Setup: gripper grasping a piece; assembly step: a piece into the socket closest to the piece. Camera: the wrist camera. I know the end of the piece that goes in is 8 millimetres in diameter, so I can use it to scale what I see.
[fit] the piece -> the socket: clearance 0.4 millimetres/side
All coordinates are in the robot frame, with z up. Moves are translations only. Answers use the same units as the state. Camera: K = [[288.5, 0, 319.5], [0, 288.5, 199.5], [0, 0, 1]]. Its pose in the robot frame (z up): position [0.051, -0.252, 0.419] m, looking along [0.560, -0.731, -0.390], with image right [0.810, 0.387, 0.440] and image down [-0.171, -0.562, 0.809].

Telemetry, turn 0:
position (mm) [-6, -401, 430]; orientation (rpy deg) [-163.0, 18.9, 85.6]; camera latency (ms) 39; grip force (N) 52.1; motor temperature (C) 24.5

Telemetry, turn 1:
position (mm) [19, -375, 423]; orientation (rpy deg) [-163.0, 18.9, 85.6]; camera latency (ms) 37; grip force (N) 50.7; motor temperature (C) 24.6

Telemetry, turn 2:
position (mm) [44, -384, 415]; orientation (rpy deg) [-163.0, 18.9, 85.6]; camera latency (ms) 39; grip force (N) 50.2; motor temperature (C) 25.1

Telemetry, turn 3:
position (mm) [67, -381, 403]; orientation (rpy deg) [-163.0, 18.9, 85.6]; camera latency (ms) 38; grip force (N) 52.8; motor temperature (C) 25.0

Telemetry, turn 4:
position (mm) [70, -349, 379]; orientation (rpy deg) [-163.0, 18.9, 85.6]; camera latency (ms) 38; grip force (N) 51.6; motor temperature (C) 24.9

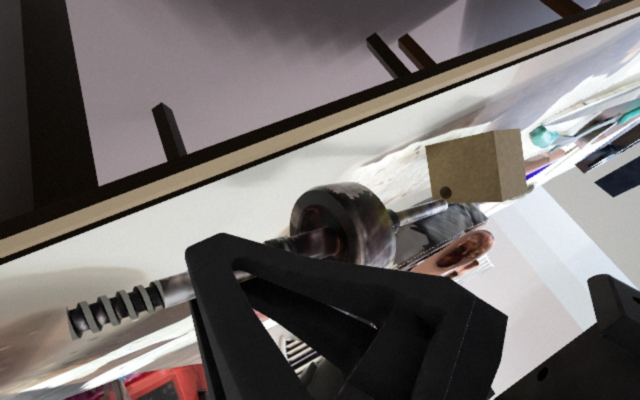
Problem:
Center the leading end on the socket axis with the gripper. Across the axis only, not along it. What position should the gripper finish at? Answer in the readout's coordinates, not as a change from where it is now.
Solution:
[70, -351, 371]
